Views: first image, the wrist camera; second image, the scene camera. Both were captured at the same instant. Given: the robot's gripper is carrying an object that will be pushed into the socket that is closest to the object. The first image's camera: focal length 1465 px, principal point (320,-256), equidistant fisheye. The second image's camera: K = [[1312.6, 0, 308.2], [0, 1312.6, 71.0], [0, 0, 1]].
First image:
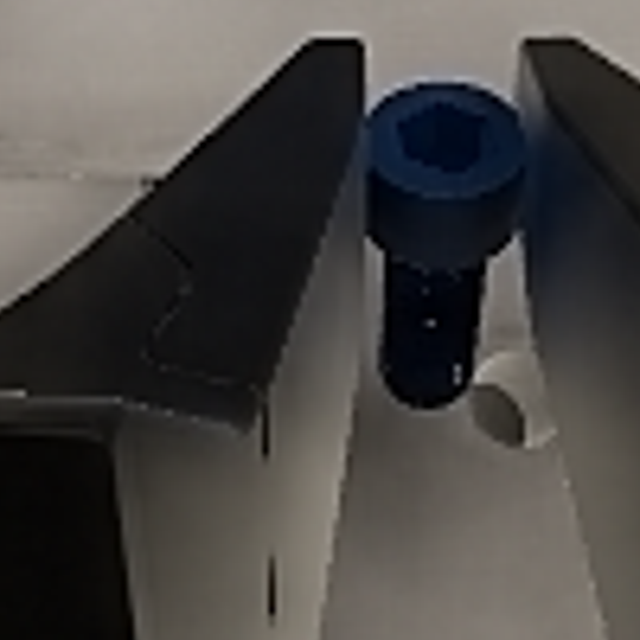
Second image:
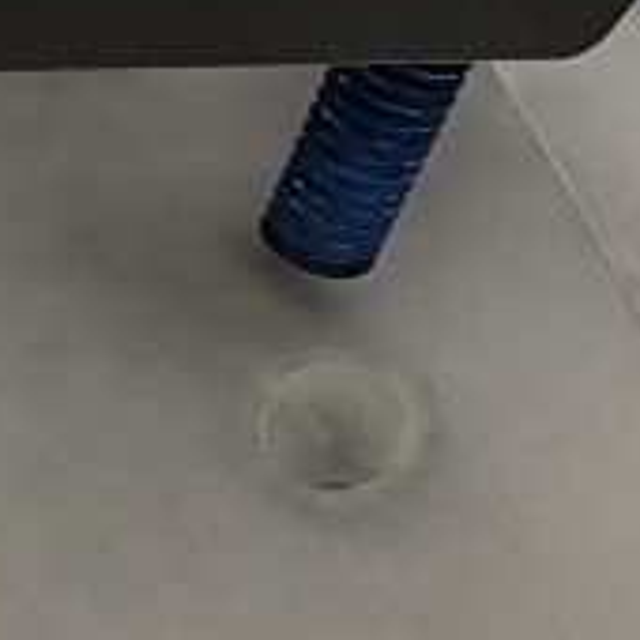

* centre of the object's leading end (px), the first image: (426,371)
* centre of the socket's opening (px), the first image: (519,397)
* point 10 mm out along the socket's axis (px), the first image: (553,372)
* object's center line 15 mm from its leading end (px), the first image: (436,255)
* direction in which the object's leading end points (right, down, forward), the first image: [0.00, 0.88, 0.47]
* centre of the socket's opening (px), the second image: (332,423)
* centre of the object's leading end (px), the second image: (317,242)
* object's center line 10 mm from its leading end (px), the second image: (376,115)
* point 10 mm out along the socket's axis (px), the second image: (331,319)
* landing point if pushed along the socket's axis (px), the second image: (318,300)
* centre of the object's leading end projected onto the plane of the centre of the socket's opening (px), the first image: (411,386)

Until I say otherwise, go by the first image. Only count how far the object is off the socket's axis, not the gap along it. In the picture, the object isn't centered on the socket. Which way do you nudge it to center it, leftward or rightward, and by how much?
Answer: Rightward, 10 mm

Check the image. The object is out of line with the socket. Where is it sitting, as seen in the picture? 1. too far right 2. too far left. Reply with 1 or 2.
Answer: 2

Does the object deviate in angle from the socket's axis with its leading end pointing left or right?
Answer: right

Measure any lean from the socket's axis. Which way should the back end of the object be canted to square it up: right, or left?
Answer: It should be canted right.

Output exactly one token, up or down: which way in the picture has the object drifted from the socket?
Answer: up

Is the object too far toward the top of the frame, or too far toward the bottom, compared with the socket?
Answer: Too far toward the top

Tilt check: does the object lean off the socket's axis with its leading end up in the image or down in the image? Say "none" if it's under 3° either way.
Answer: down

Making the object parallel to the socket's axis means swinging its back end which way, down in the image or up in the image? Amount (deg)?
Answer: 24° down
